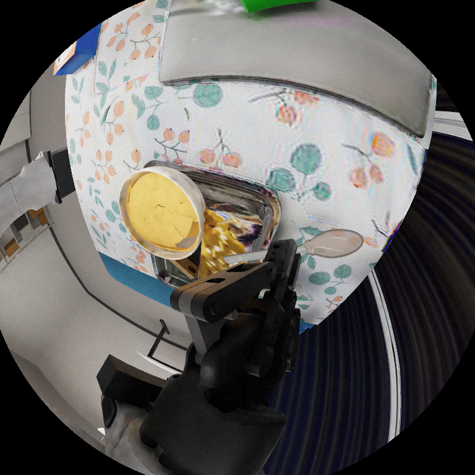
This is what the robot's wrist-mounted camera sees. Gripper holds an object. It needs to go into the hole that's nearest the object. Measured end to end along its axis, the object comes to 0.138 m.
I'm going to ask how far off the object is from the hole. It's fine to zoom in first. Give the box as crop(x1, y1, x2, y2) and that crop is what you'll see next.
crop(160, 230, 260, 330)
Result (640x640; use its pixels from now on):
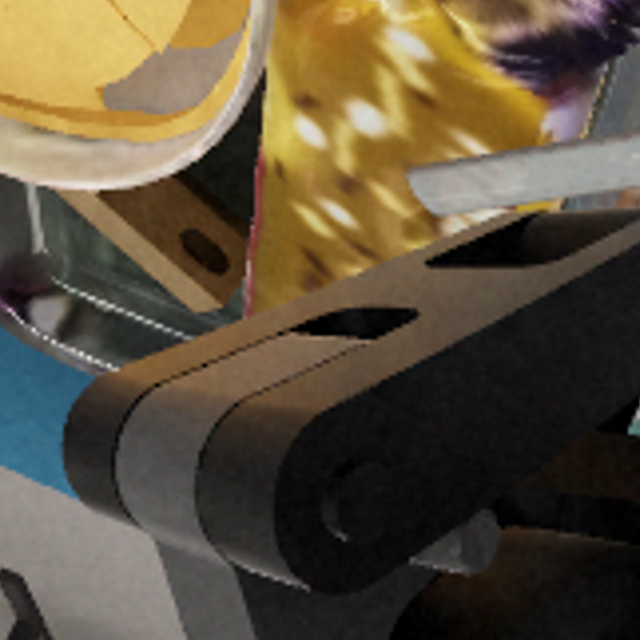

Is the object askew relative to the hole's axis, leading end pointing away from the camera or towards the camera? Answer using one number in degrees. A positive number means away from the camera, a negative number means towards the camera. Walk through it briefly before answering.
If it were straight, the object would be seen about 34° from end-on
It's seen about 50° from end-on
Its tail end leans 50 - 34 = 16° away from the camera, so its leading end points towards the camera
So: -16

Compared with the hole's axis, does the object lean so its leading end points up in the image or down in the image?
Up

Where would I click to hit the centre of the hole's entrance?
[205, 251]

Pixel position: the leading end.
[419, 193]

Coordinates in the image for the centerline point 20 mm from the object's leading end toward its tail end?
[515, 180]

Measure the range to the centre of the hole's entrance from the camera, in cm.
27.8 cm

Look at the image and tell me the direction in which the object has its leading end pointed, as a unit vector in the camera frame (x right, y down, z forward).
[-0.80, 0.17, 0.57]

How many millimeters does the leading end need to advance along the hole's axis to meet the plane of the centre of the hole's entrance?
Unclear at this size: roughly 86 to 115 mm. A closer look would help.

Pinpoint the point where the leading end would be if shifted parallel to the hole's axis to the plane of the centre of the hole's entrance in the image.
[209, 260]

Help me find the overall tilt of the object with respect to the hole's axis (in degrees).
18
